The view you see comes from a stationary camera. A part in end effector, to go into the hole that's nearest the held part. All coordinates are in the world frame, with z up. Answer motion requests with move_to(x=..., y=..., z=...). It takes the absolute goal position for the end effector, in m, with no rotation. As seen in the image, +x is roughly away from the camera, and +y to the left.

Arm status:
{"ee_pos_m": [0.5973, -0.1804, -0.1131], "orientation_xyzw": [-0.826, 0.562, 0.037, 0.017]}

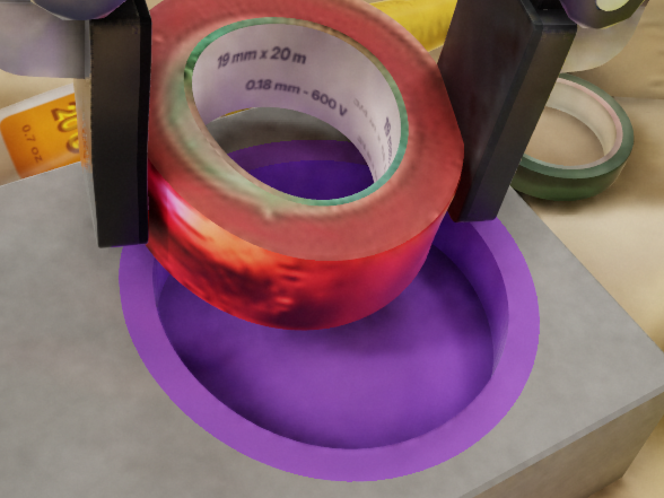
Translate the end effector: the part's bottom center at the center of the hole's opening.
move_to(x=0.5826, y=-0.1908, z=-0.1184)
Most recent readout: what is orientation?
[-0.826, 0.562, 0.037, 0.017]
